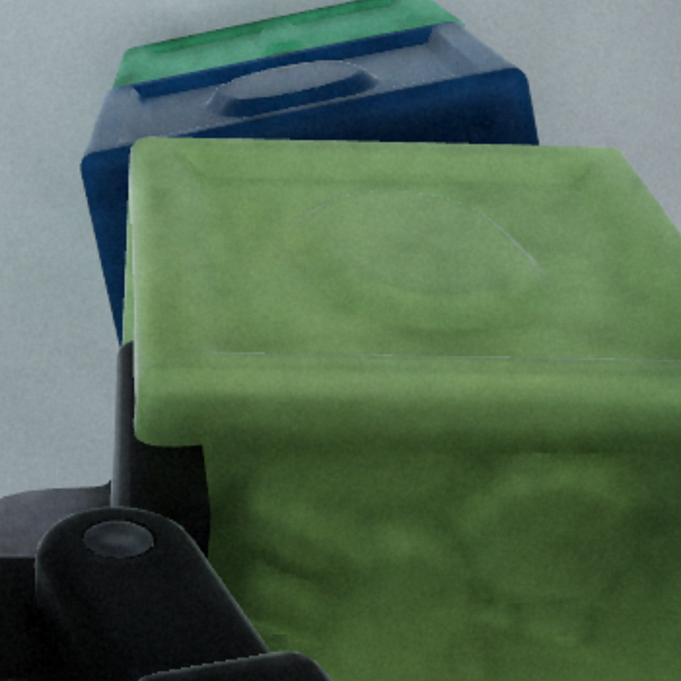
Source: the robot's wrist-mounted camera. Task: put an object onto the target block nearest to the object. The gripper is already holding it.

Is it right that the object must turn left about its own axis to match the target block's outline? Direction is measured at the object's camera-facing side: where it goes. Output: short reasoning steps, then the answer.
Across its leading end, its midline runs from (119, 348) to (590, 358)
Matched to the target block, that would run from (124, 398) to (591, 308)
So it's rolled about 14° right
Answer: Yes

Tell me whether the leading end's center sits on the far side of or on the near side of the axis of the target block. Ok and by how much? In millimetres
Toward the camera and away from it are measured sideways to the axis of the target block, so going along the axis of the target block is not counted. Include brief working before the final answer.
Leading end at (355, 353), target block at (342, 332)
Gap along the axis ≈ 8.6 mm
Pushed straight on, it lands at (349, 332)
Its miss has a component of 2.2 px to the far side
Scale that way ≈ 8.01 px/mm
Offset = 2.2 / 8.01 = 0.3 mm
Answer: 0.3 mm to the far side

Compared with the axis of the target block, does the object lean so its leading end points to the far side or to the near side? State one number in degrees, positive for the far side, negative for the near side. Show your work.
Leading end at (355, 353)
50 mm back along its center line: (432, 629)
If it were straight, that would be at (404, 525)
The difference has a component of 112.4 px to the far side
At about 10.71 px/mm, that's 112.4 / 10.71 = 10.5 mm
Its back end leans asin(10.5 / 50) = 12° that way, so its leading end points to the near side
Answer: -12

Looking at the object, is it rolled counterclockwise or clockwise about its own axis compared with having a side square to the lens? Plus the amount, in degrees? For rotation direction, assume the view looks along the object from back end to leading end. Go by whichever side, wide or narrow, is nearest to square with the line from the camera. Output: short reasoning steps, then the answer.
Across its leading end, its midline runs from (119, 348) to (590, 358)
Square to the camera, that would run from (129, 412) to (588, 292)
So it's rolled about 18° clockwise
Answer: 18 deg clockwise

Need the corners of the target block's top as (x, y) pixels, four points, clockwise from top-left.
(76, 156), (528, 66), (603, 503), (168, 580)

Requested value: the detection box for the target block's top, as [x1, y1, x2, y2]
[76, 66, 603, 580]

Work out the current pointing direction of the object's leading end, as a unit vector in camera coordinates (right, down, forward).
[-0.01, -0.38, 0.92]

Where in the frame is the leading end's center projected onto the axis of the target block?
(348, 353)
